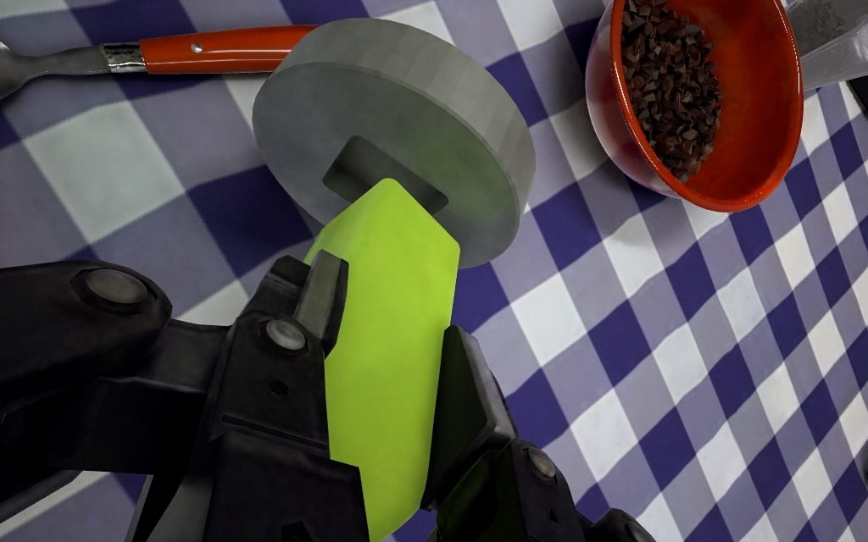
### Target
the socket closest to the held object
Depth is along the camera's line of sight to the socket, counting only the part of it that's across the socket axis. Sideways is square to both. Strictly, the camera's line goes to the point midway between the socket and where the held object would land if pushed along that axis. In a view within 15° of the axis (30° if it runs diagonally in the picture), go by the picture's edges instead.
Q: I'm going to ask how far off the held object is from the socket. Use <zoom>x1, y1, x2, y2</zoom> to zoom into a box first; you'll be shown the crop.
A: <zoom>180, 32, 690, 542</zoom>
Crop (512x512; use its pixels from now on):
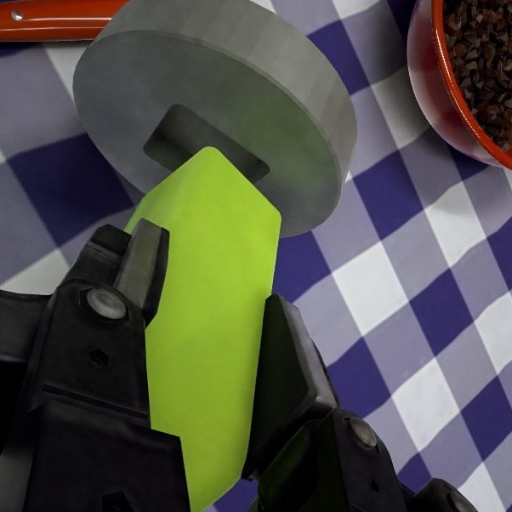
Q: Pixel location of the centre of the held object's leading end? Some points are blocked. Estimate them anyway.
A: [212, 205]
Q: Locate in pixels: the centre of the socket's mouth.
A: [203, 159]
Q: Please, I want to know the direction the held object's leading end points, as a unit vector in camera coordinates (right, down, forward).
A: [0.13, -0.62, 0.77]
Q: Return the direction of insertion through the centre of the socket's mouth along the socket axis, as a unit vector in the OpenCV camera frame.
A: [0.34, -0.82, 0.46]
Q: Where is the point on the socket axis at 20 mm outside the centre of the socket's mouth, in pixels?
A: [177, 208]
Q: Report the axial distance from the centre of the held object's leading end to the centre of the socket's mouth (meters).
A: 0.0126
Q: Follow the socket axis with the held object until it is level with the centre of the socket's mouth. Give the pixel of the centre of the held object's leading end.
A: [227, 175]
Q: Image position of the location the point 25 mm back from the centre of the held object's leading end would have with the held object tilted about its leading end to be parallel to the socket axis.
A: [179, 272]
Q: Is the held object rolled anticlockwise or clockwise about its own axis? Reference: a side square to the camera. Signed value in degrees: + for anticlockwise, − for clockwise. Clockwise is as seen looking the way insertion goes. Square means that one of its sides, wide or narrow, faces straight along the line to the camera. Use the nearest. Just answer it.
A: -29
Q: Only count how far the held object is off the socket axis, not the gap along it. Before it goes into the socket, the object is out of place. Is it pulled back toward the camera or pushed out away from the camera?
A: Pushed out
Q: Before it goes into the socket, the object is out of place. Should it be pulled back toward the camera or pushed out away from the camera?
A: Pulled back
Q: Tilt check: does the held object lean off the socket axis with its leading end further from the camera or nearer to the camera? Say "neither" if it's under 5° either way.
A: further
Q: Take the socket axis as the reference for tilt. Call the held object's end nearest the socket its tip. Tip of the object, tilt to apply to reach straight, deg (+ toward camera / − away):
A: 25°
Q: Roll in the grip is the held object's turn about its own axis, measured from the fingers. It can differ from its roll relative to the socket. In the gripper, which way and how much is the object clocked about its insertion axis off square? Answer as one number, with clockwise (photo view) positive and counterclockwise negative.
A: 13°
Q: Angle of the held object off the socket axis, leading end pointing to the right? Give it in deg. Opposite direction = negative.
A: -3
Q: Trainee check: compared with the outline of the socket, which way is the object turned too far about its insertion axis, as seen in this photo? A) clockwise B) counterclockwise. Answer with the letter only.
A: A
